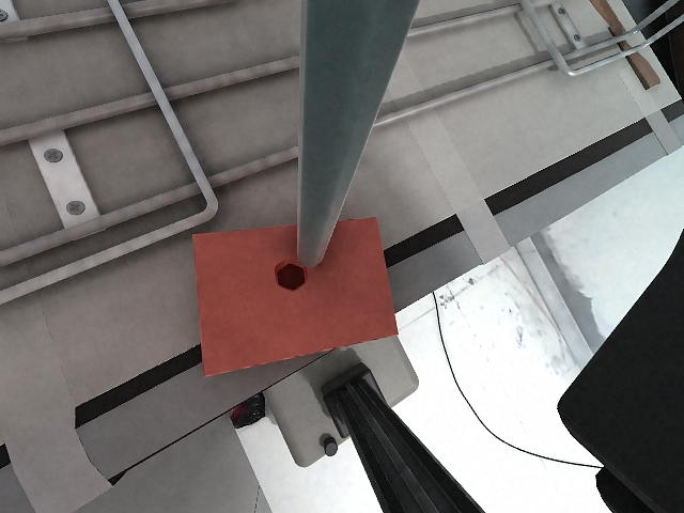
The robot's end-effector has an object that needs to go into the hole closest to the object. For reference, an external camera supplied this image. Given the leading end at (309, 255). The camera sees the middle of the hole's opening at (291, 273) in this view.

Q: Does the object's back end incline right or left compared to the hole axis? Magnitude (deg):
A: left, 1°
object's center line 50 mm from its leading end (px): (329, 152)
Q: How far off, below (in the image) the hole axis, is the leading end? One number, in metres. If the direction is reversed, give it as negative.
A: -0.006
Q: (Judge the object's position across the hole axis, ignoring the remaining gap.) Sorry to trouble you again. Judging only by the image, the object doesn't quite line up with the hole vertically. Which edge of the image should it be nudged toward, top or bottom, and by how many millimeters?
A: Bottom, 6 mm
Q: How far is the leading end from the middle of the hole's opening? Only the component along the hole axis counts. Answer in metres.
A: Unclear from nearly end-on: roughly 0.000 to 0.007 m. A look from the side would help.
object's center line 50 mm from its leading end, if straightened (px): (337, 194)
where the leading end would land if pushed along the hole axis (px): (308, 258)
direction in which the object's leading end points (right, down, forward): [-0.18, 0.29, 0.94]
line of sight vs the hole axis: 5°
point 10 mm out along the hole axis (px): (291, 270)
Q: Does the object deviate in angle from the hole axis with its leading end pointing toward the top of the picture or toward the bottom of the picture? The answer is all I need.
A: down
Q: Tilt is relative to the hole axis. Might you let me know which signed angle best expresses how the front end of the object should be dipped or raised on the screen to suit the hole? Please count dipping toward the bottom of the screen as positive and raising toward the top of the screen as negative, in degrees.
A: -7°
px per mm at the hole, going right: 3.0
